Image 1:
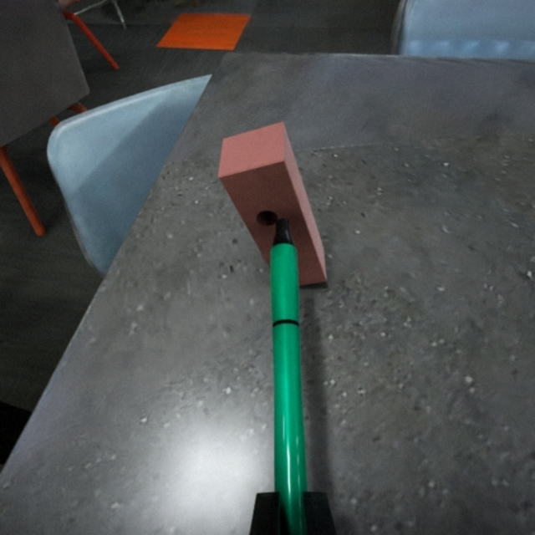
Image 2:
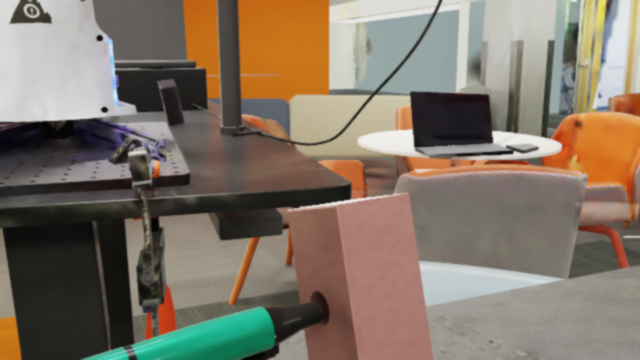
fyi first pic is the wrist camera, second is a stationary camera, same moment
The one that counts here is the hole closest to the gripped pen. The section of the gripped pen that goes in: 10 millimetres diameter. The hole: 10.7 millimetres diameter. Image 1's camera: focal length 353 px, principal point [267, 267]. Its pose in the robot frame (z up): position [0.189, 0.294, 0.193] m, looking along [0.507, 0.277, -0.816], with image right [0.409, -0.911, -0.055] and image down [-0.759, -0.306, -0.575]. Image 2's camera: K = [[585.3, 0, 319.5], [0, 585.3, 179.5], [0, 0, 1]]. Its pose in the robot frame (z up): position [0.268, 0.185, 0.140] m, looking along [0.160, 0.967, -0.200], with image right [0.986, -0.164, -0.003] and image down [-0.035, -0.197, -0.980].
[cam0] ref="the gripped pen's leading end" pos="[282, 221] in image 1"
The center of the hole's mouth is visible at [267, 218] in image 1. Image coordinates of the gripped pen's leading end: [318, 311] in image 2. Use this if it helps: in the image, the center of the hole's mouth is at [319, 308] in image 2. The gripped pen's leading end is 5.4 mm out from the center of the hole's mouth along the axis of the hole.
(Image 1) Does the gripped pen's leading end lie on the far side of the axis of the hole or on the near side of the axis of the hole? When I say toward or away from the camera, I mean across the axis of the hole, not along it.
near side
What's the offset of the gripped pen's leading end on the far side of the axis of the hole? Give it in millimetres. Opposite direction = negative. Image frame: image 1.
-3.5
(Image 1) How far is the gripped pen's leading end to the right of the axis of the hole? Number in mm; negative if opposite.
7.5
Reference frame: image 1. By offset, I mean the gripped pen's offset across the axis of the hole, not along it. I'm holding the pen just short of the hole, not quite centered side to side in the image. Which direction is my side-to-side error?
Rightward.
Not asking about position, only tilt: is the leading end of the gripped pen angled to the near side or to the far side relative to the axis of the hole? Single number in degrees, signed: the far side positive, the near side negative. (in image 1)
-1
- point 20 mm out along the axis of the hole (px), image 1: [266, 250]
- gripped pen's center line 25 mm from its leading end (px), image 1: [284, 265]
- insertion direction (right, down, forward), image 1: [0.01, -0.82, 0.58]
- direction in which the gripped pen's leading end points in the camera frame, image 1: [0.00, -0.83, 0.56]
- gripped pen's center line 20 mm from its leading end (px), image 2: [256, 330]
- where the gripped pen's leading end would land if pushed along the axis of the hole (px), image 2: [333, 307]
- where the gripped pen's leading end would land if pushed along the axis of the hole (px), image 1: [282, 213]
